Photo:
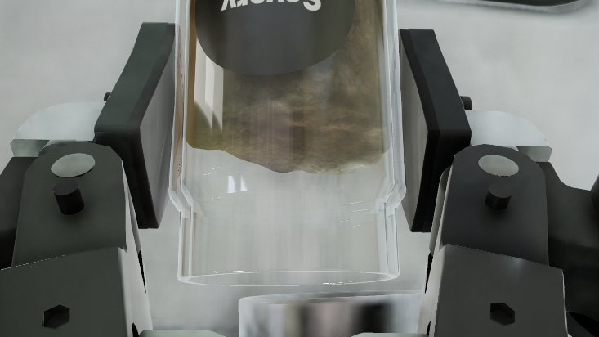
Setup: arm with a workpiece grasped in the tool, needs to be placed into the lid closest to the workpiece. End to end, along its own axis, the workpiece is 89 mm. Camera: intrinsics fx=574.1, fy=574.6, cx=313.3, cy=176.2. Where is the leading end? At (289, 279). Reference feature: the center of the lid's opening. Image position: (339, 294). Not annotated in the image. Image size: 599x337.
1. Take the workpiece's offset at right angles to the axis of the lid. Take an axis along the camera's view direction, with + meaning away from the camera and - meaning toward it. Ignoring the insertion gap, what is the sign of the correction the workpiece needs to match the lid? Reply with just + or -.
+

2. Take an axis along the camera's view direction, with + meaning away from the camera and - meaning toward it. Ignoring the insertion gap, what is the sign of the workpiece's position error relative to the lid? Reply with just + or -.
-

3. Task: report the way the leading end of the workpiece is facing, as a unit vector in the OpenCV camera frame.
[0.02, 0.97, -0.24]

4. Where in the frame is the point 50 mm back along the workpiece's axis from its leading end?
(287, 25)

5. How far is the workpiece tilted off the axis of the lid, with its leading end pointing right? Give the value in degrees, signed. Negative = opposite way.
-1

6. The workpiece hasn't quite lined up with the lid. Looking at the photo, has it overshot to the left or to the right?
It has overshot to the left.

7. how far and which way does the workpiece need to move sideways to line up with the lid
9.8 mm right

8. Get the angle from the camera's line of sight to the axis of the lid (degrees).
88°

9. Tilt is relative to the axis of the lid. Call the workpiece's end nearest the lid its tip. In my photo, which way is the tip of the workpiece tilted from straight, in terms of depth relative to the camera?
Toward the camera

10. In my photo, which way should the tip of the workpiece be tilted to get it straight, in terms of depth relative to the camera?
Away from the camera

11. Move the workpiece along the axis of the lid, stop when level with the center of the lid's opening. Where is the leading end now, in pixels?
(290, 300)

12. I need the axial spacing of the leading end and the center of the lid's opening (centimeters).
0.35 cm

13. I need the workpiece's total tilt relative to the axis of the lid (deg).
4°
